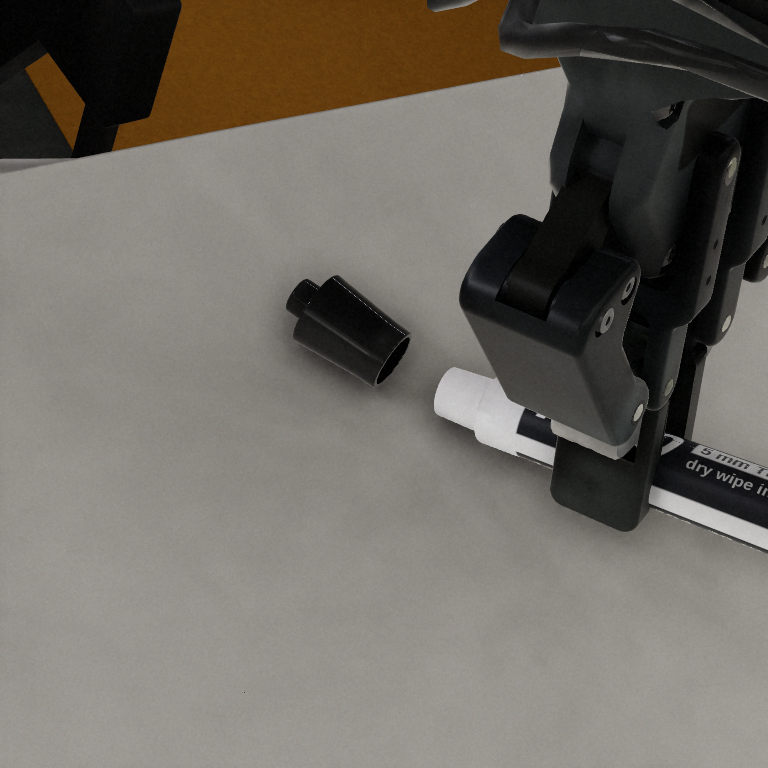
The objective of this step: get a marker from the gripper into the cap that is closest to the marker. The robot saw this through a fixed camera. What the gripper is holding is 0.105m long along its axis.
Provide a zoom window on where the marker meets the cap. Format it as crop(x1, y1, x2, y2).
crop(290, 290, 570, 570)
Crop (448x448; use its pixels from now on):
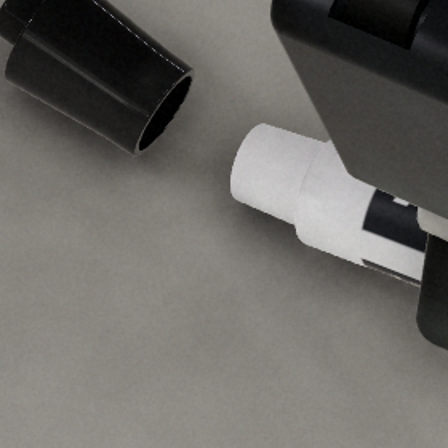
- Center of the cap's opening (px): (165, 113)
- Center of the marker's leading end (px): (251, 162)
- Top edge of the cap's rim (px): (190, 75)
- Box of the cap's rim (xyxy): [138, 75, 191, 150]
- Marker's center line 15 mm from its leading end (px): (339, 195)
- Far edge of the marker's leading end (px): (266, 169)
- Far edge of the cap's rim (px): (172, 118)
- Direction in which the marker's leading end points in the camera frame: [-0.85, -0.32, 0.42]
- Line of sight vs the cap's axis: 79°
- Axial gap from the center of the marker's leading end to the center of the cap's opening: 13.9 mm
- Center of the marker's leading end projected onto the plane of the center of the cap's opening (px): (175, 109)
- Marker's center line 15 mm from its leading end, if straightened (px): (334, 219)

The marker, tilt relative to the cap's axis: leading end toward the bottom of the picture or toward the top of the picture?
Down

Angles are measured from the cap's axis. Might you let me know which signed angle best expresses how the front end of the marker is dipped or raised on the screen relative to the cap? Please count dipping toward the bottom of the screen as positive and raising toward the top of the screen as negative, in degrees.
+13°

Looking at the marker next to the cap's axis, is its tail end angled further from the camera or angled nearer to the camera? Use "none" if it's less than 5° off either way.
Nearer

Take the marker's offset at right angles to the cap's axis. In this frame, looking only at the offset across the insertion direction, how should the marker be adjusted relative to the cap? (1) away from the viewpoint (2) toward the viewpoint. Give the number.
2

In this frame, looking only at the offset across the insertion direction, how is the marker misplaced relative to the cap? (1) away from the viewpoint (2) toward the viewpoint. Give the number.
1
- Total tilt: 19°
